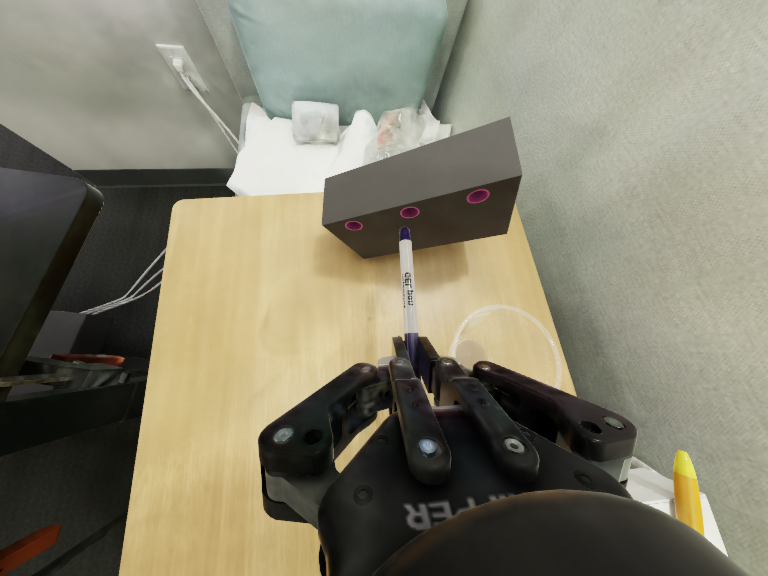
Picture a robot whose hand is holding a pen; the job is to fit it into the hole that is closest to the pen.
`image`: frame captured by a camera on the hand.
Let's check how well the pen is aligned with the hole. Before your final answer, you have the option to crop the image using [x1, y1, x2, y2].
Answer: [360, 180, 460, 280]
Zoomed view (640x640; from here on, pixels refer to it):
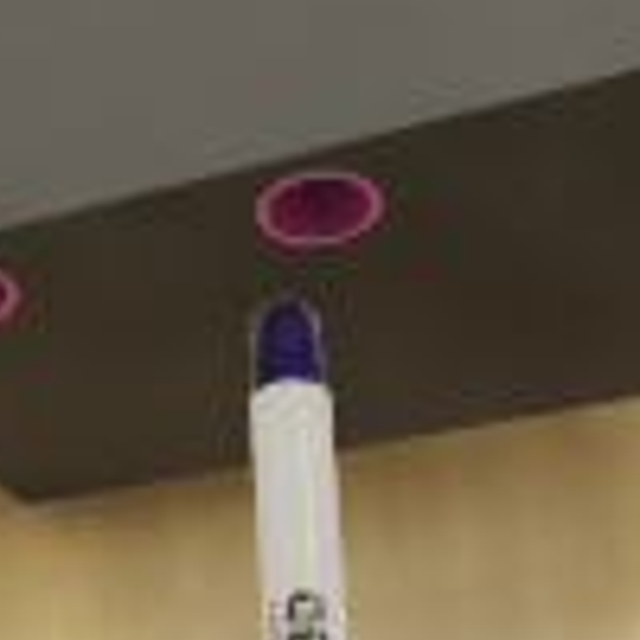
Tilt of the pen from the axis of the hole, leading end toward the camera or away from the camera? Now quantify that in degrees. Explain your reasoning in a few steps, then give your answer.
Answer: If it were straight, the pen would be seen about 60° from end-on
It's seen about 58° from end-on
Its back end leans 60 - 58 = 2° toward the camera, so its leading end points away from the camera
=> 2° away
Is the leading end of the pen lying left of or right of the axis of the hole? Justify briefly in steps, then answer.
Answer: Leading end at (283, 305), hole at (318, 209)
Gap along the axis ≈ 13.8 mm
Pushed straight in, it lands at (280, 216)
Its miss has a component of 38.9 px left
Scale that way ≈ 7.31 px/mm
Offset = 38.9 / 7.31 = 5.3 mm
=> left
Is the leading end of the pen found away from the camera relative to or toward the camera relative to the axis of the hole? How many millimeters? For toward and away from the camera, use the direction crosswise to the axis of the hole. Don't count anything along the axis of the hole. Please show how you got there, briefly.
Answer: Leading end at (283, 305), hole at (318, 209)
Gap along the axis ≈ 13.8 mm
Pushed straight in, it lands at (280, 216)
Its miss has a component of 4.1 px away from the camera
Scale that way ≈ 4.24 px/mm
Offset = 4.1 / 4.24 = 1.0 mm
=> 1.0 mm away
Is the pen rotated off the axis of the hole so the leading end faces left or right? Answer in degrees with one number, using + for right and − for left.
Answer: -1
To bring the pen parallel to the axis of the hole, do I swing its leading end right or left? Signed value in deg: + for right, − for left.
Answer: 1
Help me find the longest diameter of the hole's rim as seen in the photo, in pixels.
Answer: 106
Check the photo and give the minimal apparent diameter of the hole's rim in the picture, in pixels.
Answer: 61
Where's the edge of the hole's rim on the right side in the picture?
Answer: (371, 204)
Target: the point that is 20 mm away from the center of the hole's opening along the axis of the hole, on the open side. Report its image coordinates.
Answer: (325, 340)
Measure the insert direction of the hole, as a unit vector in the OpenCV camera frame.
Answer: [-0.01, -0.96, 0.27]
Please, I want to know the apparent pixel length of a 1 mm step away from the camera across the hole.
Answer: 4.3
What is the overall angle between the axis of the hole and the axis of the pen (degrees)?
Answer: 2
